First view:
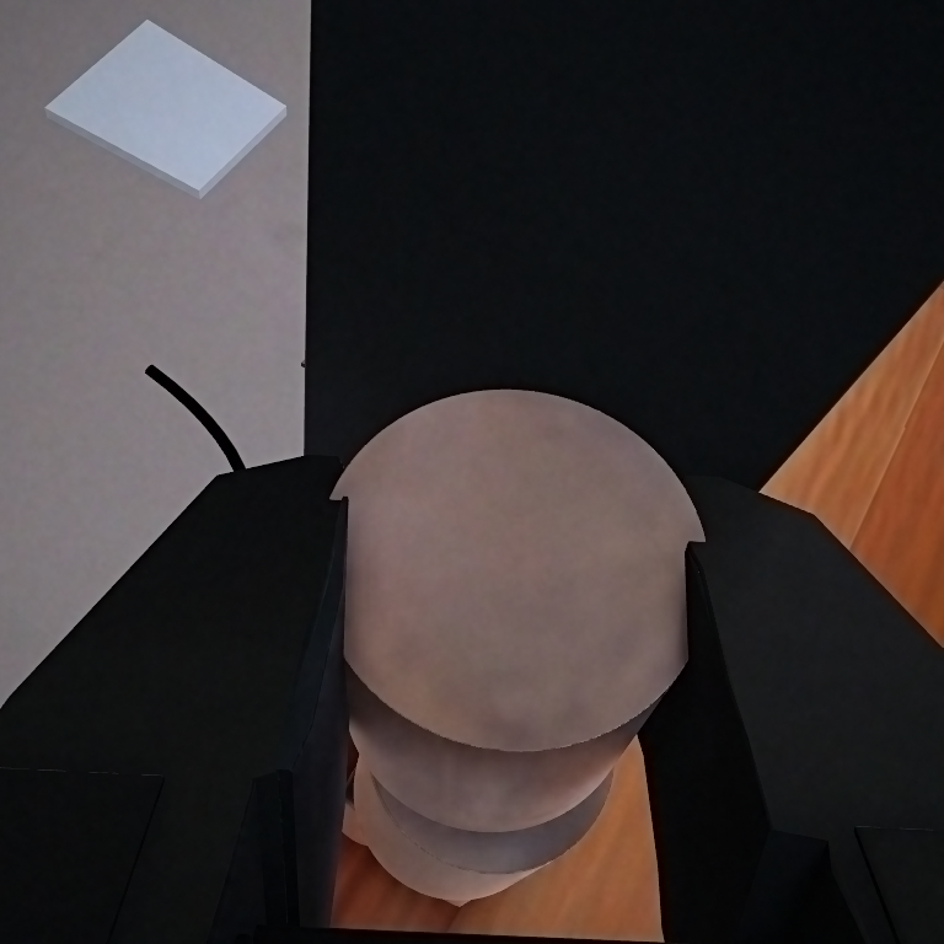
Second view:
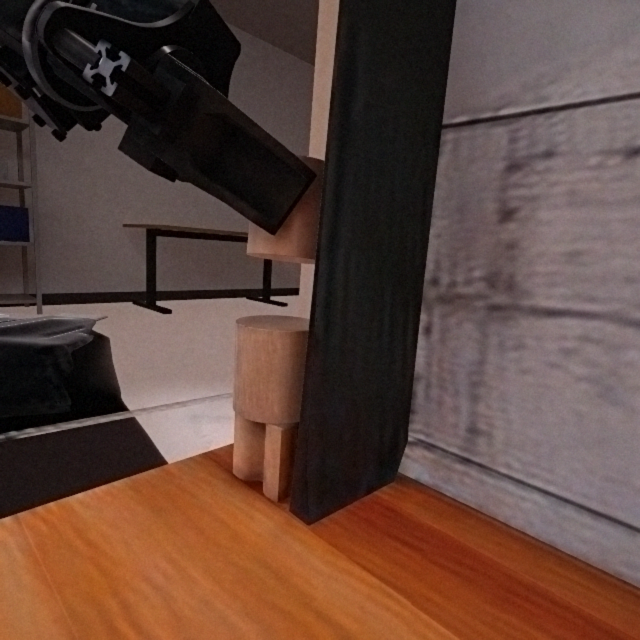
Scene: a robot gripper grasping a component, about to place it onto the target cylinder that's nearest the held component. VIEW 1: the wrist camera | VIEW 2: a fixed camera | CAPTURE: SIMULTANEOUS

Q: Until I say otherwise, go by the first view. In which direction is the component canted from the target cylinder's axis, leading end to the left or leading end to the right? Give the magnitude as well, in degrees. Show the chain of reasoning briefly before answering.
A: Leading end at (489, 680)
20 mm back along its center line: (504, 604)
If it were straight, that would be at (530, 610)
The difference has a component of 25.7 px to the left
At about 12.16 px/mm, that's 25.7 / 12.16 = 2.1 mm
Its back end leans asin(2.1 / 20) = 6° that way, so its leading end points to the right
Final answer: 6 degrees right

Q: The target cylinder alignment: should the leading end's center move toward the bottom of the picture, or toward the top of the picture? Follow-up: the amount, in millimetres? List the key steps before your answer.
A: Leading end at (489, 680), target cylinder at (493, 740)
Gap along the axis ≈ 20.8 mm
Pushed straight on, it lands at (459, 731)
Its miss has a component of 7.9 px toward the top of the picture
Scale that way ≈ 8.68 px/mm
Offset = 7.9 / 8.68 = 0.9 mm
Final answer: 0.9 mm down

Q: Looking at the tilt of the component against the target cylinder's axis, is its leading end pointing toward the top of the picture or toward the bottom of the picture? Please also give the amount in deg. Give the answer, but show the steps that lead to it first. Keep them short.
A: Leading end at (489, 680)
20 mm back along its center line: (504, 604)
If it were straight, that would be at (530, 610)
The difference has a component of 5.3 px toward the top of the picture
At about 11.7 px/mm, that's 5.3 / 11.7 = 0.5 mm
Its back end leans asin(0.5 / 20) = 1° that way, so its leading end points toward the bottom of the picture
Final answer: 1 degree down

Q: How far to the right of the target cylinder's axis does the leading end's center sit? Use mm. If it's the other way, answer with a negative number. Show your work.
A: Leading end at (489, 680), target cylinder at (493, 740)
Gap along the axis ≈ 20.8 mm
Pushed straight on, it lands at (459, 731)
Its miss has a component of 34.3 px to the left
Scale that way ≈ 8.54 px/mm
Offset = 34.3 / 8.54 = 4.0 mm
Final answer: -4.0
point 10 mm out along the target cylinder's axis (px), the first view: (509, 718)
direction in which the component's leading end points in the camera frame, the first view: [-0.05, 0.48, 0.87]
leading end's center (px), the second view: (289, 259)
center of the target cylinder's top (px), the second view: (280, 322)
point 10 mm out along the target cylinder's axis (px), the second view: (281, 292)
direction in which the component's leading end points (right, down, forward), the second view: [-0.11, 0.99, 0.06]
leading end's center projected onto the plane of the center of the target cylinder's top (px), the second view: (286, 320)

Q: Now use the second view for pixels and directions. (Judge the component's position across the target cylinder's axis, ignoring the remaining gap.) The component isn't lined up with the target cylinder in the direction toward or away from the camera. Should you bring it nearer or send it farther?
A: Nearer

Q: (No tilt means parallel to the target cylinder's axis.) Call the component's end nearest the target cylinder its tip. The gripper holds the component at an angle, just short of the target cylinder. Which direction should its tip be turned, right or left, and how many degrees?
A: Right, 3 degrees

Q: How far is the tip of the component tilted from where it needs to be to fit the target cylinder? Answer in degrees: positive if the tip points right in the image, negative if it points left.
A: -3°
